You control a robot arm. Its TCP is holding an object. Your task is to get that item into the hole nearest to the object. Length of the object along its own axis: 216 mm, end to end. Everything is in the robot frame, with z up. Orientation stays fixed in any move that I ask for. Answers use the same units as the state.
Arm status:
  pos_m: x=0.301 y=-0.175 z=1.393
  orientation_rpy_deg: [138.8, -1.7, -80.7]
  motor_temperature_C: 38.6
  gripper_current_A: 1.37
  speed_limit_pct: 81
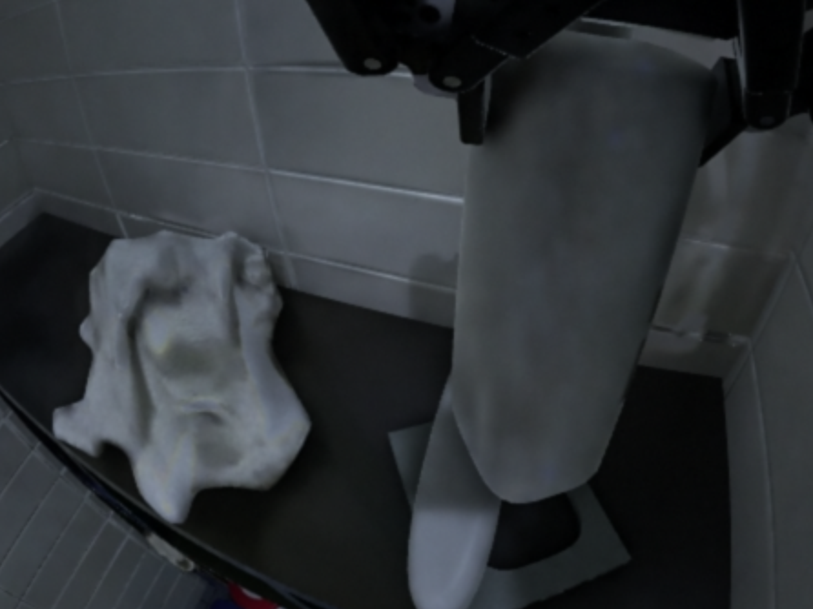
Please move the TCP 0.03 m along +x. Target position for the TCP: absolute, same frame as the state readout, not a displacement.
x=0.331 y=-0.175 z=1.393
